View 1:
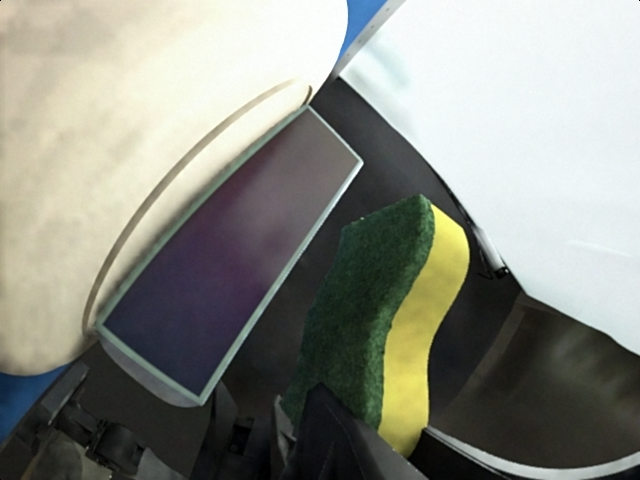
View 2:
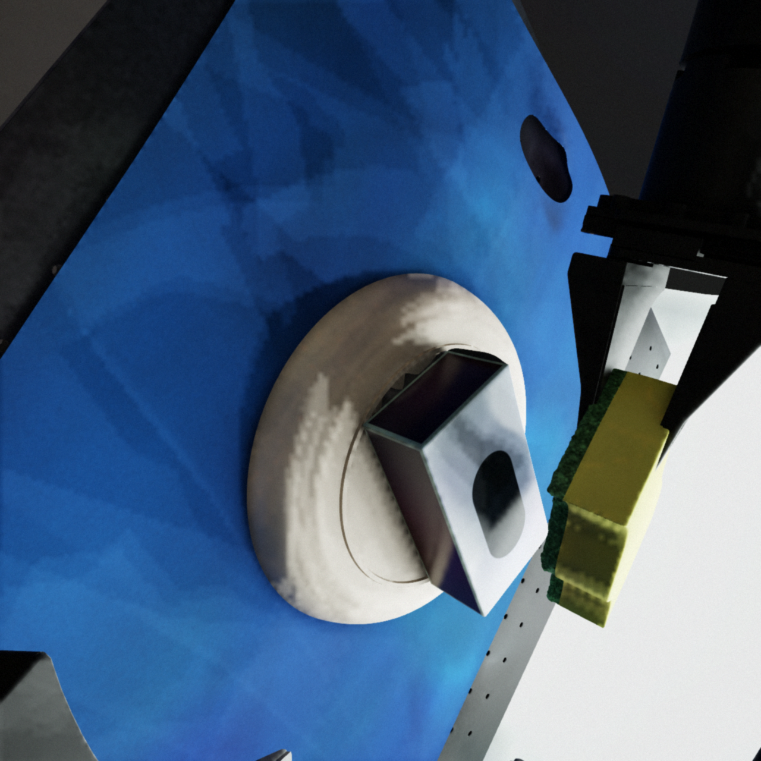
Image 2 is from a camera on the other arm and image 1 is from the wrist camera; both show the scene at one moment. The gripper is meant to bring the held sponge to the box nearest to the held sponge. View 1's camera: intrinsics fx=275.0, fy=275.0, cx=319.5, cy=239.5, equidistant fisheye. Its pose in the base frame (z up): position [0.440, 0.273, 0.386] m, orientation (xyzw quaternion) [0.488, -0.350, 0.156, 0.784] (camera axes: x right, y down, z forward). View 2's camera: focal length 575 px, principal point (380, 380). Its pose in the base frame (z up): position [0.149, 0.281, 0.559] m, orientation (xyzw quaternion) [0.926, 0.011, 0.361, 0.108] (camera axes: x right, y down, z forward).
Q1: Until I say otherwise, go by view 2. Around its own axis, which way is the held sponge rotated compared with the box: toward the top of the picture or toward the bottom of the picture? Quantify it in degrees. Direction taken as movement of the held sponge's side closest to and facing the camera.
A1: 7 deg down
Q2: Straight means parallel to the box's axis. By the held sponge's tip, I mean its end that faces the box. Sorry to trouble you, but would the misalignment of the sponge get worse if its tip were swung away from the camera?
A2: No
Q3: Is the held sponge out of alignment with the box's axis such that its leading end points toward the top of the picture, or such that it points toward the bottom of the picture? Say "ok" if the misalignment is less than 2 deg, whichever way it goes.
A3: ok
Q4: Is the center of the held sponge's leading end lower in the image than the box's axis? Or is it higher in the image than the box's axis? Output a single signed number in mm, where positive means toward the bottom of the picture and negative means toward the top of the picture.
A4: -17.6
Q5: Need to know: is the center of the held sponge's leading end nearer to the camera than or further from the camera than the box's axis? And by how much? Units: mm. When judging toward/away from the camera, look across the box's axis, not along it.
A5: 7.4 mm further
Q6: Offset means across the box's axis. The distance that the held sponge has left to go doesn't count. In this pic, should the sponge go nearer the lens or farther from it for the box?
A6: Nearer
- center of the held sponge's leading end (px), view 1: (337, 317)
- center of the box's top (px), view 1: (267, 270)
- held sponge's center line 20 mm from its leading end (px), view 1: (375, 331)
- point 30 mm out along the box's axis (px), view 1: (316, 310)
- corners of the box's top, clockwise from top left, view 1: (299, 206), (365, 162), (203, 409), (182, 369)
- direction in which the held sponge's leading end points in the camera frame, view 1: [-0.85, -0.44, -0.28]
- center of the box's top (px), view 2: (497, 498)
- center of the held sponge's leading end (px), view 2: (573, 488)
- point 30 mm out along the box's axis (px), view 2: (552, 522)
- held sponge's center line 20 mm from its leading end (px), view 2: (618, 506)
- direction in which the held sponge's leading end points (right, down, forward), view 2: [-0.80, -0.30, 0.51]
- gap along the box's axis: 30.2 mm
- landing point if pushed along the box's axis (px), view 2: (517, 467)
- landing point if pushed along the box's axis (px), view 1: (281, 270)
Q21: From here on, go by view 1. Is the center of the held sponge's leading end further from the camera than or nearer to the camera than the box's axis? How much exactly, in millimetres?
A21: 18.9 mm nearer
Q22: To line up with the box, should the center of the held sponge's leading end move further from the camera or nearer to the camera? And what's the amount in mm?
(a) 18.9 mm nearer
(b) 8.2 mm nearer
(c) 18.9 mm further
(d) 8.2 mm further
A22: c
